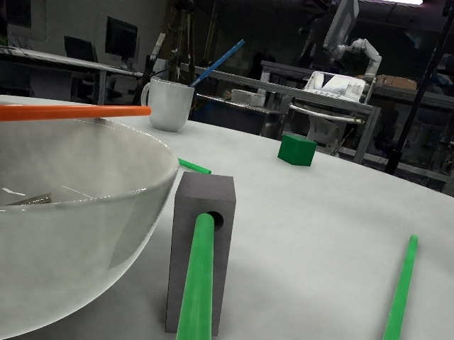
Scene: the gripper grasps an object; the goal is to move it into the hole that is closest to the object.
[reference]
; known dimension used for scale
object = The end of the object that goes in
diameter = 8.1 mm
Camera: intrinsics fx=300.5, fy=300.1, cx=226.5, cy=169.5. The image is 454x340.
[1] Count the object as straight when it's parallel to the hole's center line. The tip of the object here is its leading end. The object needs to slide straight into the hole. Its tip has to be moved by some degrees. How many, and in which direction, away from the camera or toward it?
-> 2.7 degrees, toward the camera.
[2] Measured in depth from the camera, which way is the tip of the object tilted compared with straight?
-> Away from the camera
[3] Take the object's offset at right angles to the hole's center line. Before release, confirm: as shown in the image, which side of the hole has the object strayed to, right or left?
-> Left
